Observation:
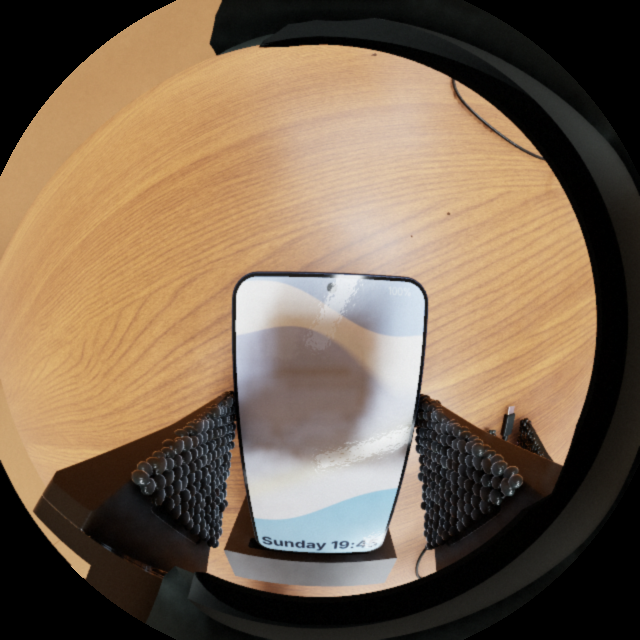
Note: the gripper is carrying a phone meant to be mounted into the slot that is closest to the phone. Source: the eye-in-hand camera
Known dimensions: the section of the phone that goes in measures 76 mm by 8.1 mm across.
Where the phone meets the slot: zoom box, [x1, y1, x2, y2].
[100, 260, 480, 640]
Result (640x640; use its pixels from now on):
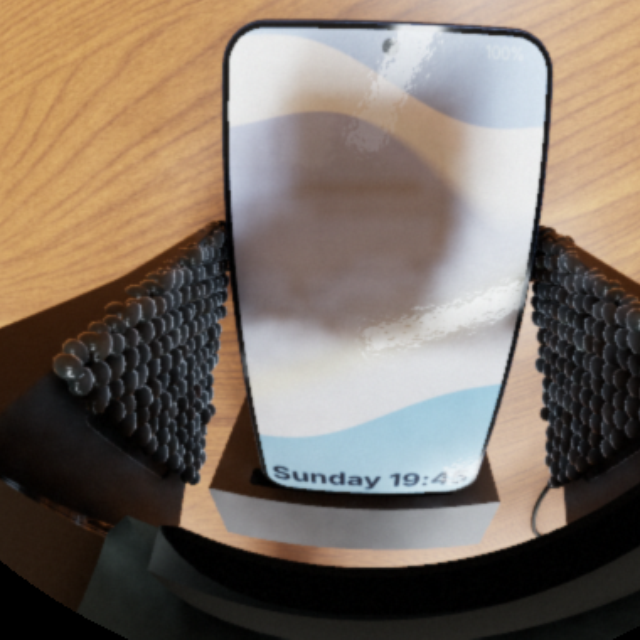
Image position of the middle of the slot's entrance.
[351, 487]
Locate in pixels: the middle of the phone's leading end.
[369, 487]
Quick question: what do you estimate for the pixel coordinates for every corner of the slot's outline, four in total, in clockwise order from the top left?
[253, 467], [451, 477], [454, 494], [248, 483]
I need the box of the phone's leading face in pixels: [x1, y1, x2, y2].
[277, 472, 460, 492]
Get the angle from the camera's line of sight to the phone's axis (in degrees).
31.7°
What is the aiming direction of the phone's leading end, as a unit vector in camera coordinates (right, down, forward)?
[-0.03, 1.00, 0.07]
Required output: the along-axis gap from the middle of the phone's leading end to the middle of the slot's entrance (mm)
4.0 mm
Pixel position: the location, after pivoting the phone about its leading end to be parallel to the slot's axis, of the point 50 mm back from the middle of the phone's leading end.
[374, 405]
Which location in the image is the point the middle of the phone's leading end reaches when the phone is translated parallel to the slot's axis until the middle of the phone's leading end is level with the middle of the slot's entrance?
[369, 492]
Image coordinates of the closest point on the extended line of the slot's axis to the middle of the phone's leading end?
[351, 482]
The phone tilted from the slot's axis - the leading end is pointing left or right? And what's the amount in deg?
0.0°
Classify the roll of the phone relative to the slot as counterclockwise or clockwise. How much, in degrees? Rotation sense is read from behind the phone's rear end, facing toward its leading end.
counterclockwise, 0.3°
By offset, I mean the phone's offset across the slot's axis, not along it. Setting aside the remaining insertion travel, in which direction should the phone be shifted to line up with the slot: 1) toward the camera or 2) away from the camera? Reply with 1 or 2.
2
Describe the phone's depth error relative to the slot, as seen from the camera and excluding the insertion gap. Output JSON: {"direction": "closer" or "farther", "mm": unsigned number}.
{"direction": "closer", "mm": 2.1}
